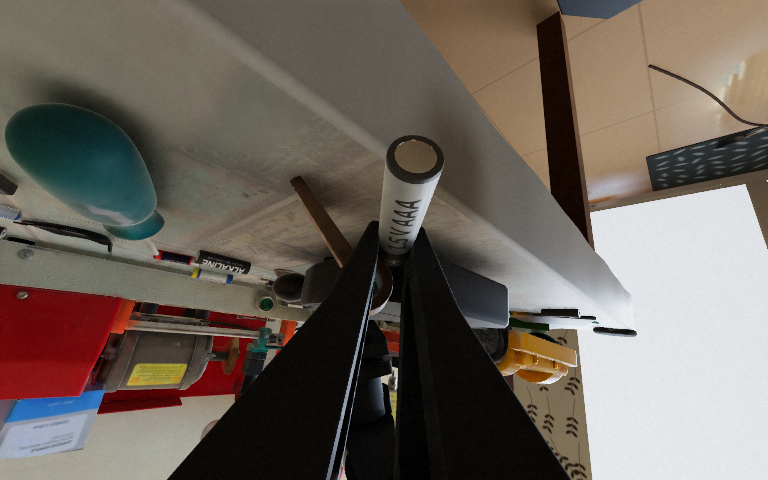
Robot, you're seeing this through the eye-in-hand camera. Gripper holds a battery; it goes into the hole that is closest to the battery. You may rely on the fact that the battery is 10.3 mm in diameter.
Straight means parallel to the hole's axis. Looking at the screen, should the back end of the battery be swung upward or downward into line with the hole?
downward

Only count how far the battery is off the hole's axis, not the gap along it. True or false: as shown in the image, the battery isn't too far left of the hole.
True

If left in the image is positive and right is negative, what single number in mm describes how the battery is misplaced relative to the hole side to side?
-8.9 mm

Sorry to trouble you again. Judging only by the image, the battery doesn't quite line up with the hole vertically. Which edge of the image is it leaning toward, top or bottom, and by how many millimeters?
Top, 5.8 mm

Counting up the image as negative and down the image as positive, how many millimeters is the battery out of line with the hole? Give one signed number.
-5.8 mm
